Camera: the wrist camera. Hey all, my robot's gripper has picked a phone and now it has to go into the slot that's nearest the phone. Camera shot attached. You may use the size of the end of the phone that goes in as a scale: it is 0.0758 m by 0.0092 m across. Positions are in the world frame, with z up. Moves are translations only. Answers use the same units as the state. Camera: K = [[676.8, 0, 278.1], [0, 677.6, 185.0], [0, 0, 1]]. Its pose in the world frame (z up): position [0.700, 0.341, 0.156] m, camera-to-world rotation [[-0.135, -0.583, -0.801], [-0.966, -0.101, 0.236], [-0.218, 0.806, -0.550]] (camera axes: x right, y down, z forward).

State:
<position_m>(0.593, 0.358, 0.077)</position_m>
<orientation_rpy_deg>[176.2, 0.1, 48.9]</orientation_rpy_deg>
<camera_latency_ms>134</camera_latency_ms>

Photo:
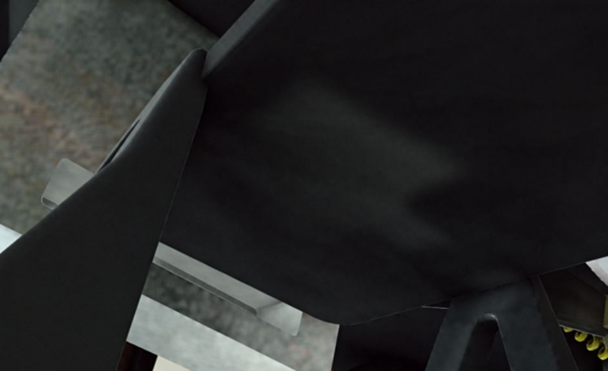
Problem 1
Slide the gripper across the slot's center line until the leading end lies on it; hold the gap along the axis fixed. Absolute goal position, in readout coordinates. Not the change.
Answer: (0.596, 0.361, 0.074)
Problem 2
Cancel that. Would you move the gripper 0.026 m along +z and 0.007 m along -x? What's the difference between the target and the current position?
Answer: (-0.007, 0.000, 0.026)
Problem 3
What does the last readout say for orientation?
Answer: [176.2, 0.1, 48.9]
